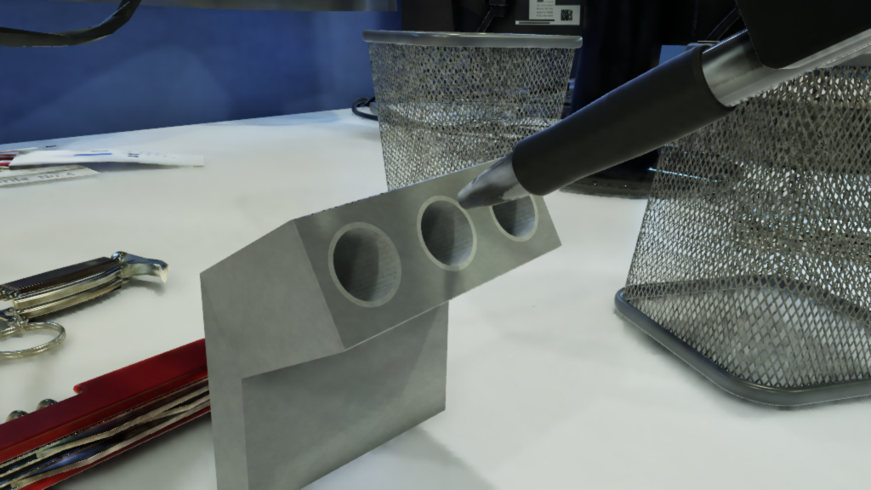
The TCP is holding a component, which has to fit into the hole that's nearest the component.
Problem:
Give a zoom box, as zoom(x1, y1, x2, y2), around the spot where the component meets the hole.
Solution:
zoom(370, 80, 600, 310)
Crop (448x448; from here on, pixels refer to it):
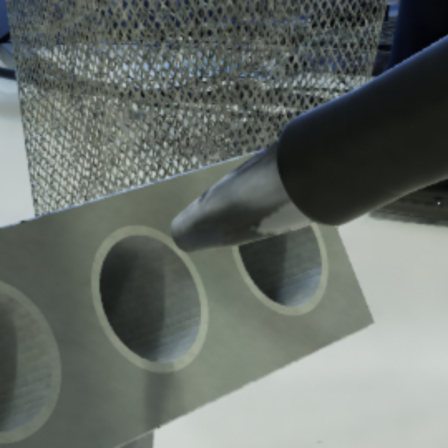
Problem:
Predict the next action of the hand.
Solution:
Move the component 4.9 mm down in the image and 3.3 mm toward the camera. Then guide it straight in.
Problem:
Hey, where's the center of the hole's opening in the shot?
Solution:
(151, 298)
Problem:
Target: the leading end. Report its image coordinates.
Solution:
(185, 234)
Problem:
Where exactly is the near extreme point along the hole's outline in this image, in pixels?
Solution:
(106, 318)
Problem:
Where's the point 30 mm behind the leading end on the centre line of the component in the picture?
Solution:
(402, 132)
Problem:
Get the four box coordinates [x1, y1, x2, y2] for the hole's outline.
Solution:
[99, 235, 200, 362]
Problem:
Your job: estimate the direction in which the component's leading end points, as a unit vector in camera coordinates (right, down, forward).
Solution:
[-0.63, 0.26, 0.73]
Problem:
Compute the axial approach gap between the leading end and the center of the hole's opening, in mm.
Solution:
5.2 mm
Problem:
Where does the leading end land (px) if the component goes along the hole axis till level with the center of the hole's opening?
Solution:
(153, 248)
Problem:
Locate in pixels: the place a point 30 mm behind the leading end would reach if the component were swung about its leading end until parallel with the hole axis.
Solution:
(403, 135)
